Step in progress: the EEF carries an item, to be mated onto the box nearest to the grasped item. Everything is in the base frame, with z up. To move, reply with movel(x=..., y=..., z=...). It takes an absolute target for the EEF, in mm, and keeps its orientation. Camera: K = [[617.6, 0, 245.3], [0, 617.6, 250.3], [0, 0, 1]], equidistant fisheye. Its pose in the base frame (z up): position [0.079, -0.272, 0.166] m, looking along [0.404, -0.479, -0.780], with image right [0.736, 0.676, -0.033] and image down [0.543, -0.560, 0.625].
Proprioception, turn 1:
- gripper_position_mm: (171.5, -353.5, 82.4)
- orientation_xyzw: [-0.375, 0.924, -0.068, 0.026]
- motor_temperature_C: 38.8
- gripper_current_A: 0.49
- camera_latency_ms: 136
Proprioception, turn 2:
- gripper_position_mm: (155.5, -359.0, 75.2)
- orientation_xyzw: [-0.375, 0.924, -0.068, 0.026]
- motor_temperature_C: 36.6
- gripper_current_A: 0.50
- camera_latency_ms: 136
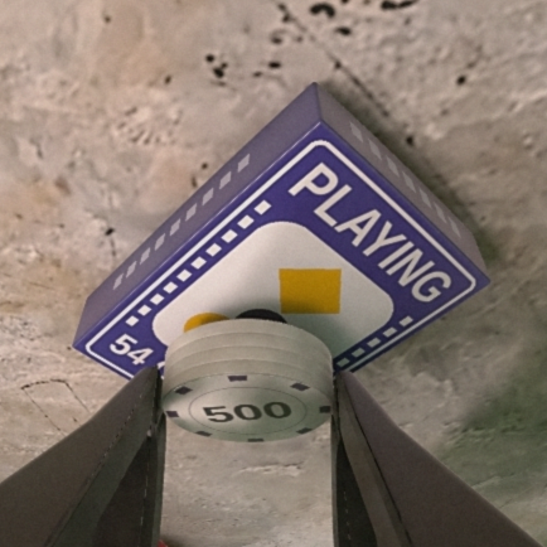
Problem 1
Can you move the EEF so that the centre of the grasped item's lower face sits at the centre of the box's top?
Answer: movel(x=154.5, y=-350.0, z=67.9)
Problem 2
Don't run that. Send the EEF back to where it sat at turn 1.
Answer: movel(x=171.5, y=-353.5, z=82.4)
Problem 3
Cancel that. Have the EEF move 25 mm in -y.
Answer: movel(x=155.5, y=-384.0, z=75.2)
